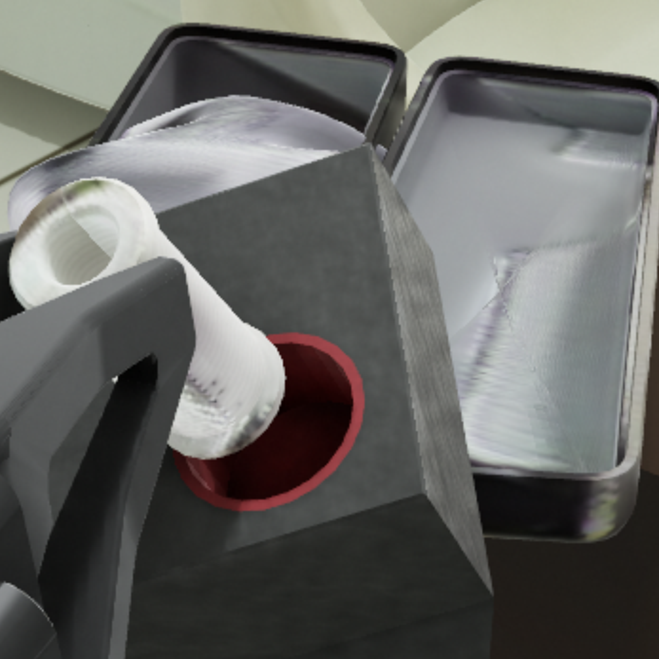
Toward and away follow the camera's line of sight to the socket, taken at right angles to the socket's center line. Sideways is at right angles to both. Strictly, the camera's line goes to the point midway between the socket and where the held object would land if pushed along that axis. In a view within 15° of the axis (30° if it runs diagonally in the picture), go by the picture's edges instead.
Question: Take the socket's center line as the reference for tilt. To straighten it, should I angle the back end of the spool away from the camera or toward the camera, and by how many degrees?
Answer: Away from the camera, 6 degrees
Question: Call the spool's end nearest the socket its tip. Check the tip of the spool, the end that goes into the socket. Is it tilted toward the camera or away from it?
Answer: Away from it
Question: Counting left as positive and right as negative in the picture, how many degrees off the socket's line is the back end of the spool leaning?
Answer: 5°
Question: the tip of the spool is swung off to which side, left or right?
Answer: right
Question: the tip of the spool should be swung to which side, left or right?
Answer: left
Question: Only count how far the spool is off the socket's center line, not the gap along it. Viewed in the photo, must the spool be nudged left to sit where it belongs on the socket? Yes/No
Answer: No
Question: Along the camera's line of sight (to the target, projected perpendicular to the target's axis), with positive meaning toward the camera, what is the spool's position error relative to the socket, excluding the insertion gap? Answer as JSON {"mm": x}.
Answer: {"mm": -6.7}
